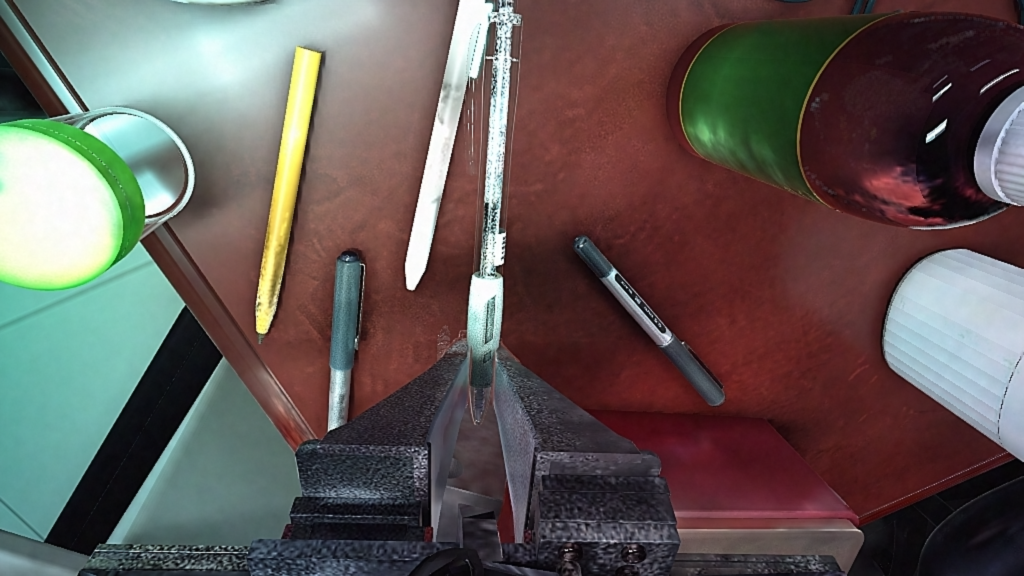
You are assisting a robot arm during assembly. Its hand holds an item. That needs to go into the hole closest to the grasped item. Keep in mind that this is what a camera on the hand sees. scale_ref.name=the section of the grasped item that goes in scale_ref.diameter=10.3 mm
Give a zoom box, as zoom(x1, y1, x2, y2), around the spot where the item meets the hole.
zoom(350, 320, 570, 540)
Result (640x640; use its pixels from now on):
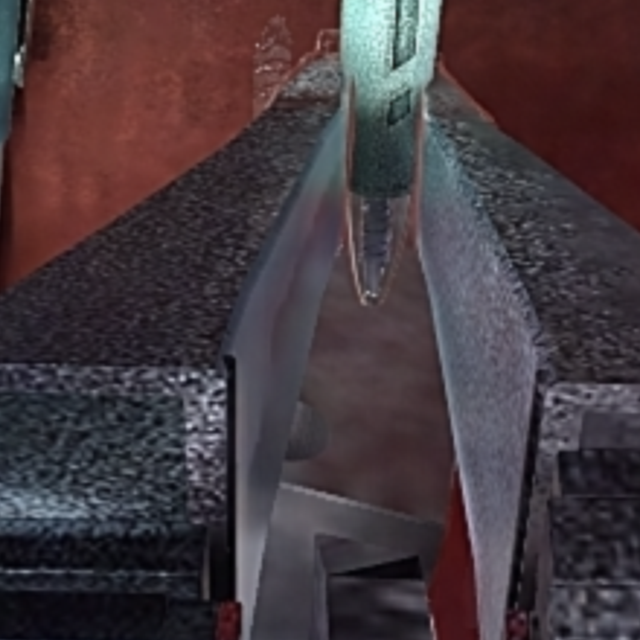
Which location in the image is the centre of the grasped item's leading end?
(371, 301)
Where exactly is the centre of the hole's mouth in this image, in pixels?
(284, 428)
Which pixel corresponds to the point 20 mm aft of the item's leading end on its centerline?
(381, 156)
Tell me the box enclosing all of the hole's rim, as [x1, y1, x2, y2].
[237, 397, 331, 461]
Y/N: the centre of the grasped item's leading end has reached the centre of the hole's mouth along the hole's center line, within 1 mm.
No
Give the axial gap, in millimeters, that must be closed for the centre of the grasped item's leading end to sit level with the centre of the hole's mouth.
22.0 mm
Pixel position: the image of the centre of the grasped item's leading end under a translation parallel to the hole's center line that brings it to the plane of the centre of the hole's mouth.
(335, 445)
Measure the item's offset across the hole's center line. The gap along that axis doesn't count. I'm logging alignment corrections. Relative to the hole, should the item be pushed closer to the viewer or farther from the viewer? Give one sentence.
It should be pushed farther from the viewer.
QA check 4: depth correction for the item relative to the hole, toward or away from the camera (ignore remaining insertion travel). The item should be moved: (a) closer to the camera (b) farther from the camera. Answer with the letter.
b
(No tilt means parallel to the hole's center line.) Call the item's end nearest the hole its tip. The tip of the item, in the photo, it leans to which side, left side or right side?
right
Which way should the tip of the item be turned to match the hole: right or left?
Left
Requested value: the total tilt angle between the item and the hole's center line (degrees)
9
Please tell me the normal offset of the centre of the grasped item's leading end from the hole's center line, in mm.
6.8
